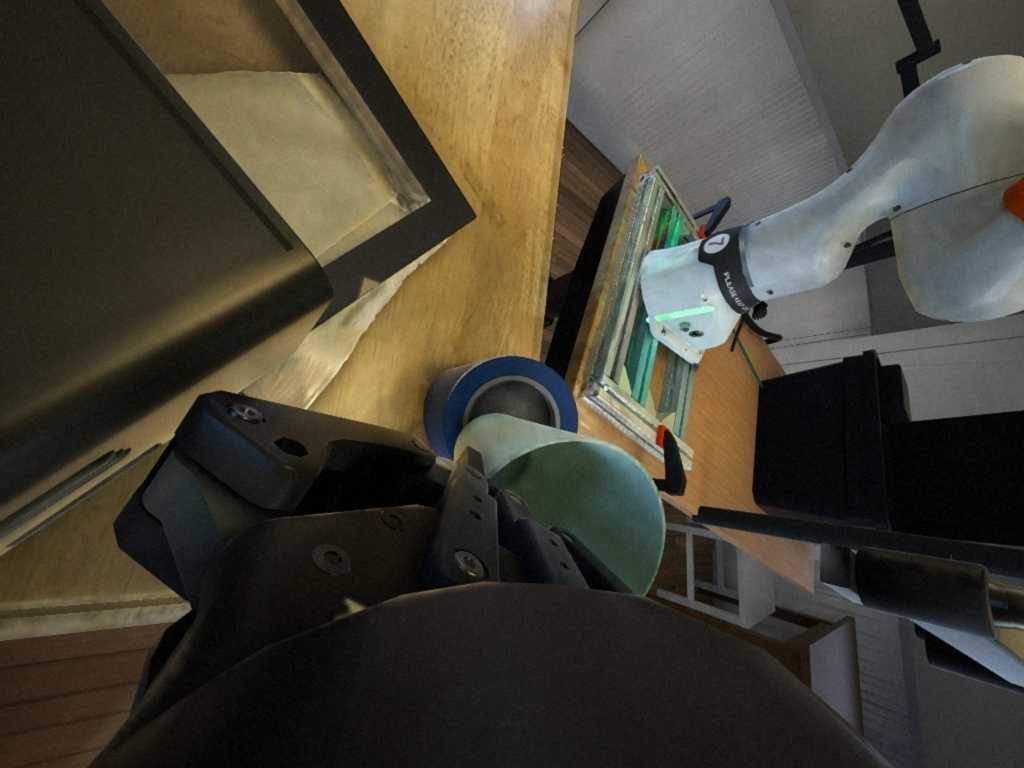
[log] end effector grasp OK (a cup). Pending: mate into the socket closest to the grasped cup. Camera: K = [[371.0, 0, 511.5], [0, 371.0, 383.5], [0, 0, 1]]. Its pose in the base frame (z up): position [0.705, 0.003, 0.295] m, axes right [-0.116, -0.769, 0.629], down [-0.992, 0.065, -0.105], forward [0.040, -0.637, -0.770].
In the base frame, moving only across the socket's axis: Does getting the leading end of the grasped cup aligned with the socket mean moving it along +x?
yes
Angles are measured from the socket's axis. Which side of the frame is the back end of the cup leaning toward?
Right
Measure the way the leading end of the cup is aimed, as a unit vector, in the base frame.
[0.19, -0.42, -0.89]
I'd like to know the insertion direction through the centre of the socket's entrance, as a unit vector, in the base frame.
[0.15, -0.54, -0.83]
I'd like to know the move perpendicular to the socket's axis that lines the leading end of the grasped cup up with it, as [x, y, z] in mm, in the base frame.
[15.9, -12.4, 10.9]
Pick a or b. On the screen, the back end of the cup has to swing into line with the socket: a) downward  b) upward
b
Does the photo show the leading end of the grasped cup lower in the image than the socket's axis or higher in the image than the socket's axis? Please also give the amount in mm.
17.6 mm lower
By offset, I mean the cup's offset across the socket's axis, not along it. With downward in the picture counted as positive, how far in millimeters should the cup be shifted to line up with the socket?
-17.6 mm
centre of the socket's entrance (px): (512, 424)
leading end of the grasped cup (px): (493, 451)
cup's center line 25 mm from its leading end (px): (501, 462)
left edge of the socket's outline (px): (467, 425)
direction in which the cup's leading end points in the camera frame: [-0.26, -0.12, 0.96]
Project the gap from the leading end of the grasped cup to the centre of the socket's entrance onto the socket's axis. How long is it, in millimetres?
Hard to tell when looking along the axis: about 0 to 15 mm. A side view would help.
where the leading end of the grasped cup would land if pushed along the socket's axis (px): (492, 448)
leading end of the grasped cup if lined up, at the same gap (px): (513, 426)
